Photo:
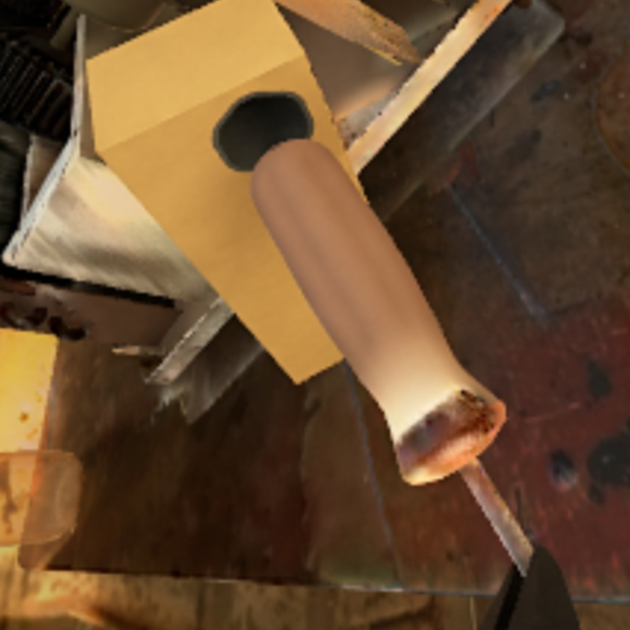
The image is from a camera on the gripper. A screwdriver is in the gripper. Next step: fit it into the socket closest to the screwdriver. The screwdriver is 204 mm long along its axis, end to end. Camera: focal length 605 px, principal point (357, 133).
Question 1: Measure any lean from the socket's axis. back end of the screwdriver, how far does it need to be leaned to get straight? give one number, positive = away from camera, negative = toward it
-17°
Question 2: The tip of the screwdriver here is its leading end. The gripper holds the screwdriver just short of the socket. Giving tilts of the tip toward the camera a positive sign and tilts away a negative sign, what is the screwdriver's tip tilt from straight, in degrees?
+17°
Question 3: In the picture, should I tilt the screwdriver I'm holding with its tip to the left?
No
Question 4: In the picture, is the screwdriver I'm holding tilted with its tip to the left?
Yes
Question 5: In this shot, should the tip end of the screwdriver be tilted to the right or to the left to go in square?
It should be tilted to the right.
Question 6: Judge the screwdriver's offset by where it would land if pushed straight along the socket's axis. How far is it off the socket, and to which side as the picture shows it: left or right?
1.6 mm to the right
